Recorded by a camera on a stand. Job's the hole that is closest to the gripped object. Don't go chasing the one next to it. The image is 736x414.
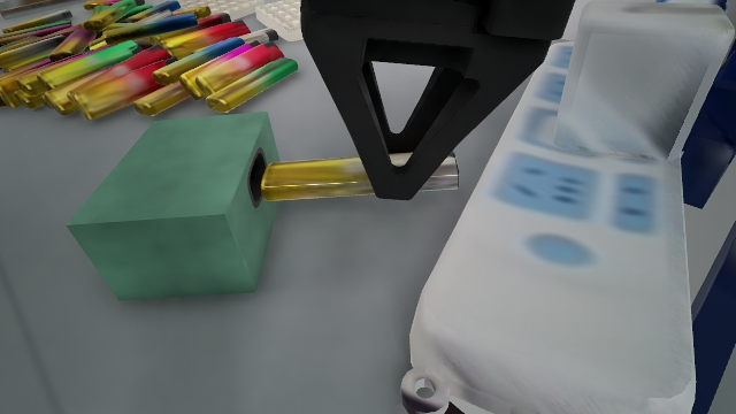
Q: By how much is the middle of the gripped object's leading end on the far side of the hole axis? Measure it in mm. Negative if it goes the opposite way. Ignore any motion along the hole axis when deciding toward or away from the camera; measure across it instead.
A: +1.4
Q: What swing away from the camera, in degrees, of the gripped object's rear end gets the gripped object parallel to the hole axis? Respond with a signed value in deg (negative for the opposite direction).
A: +1
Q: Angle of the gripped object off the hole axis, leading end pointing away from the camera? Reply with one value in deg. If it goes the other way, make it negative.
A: +1
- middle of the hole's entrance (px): x=258, y=176
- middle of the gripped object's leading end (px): x=265, y=181
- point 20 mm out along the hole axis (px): x=305, y=173
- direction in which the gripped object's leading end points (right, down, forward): [-1.00, 0.06, 0.07]
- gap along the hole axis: 2.5 mm
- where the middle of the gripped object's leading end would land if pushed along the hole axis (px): x=260, y=182
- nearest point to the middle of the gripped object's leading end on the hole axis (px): x=264, y=176
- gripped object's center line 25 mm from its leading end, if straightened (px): x=323, y=177
